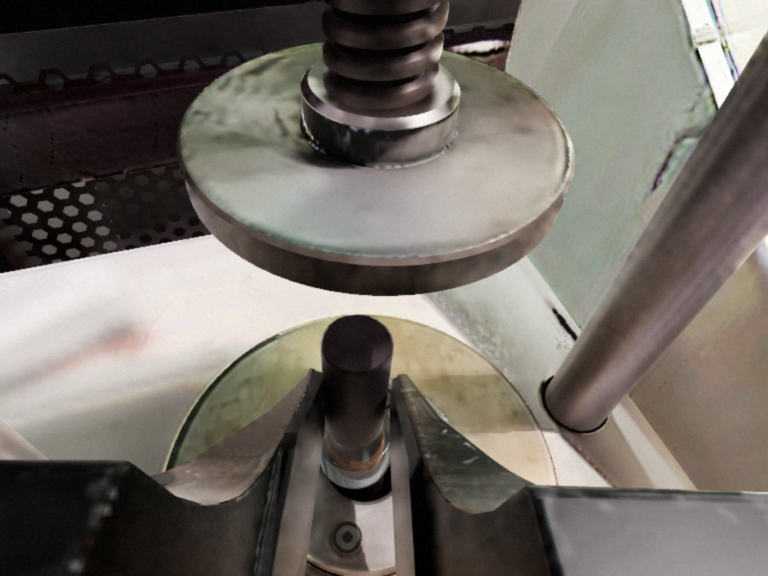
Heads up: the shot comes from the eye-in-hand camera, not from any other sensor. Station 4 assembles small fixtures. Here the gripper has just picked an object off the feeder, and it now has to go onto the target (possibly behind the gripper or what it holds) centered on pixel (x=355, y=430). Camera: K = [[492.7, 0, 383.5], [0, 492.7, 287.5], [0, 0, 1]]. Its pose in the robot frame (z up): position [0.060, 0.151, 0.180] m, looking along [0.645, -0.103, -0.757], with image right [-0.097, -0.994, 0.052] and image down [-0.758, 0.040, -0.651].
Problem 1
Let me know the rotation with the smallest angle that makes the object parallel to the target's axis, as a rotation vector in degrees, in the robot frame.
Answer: [0, 1, 0]
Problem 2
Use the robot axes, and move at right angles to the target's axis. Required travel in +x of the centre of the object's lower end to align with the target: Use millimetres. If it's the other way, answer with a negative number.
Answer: -2.2
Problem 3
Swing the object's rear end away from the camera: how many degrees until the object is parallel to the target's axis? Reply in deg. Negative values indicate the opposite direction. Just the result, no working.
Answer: 1.3
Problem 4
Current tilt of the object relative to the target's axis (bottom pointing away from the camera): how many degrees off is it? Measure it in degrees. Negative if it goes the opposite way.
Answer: 1.3
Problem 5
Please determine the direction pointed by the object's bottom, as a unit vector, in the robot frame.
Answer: [0.02, 0.00, -1.00]
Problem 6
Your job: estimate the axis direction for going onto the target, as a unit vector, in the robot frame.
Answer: [0.00, 0.00, -1.00]
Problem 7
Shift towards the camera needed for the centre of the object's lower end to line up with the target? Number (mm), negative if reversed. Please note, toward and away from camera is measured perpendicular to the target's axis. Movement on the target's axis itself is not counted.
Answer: 2.2
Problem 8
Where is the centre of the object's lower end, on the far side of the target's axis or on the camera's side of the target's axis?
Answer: Far side
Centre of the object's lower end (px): (354, 421)
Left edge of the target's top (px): (316, 430)
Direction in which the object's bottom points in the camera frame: [-0.06, 0.63, 0.77]
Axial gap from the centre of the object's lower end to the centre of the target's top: 2.3 mm
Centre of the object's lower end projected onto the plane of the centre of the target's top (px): (354, 424)
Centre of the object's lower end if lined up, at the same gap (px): (355, 427)
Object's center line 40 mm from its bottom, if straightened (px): (356, 349)
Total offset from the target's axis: 2.2 mm
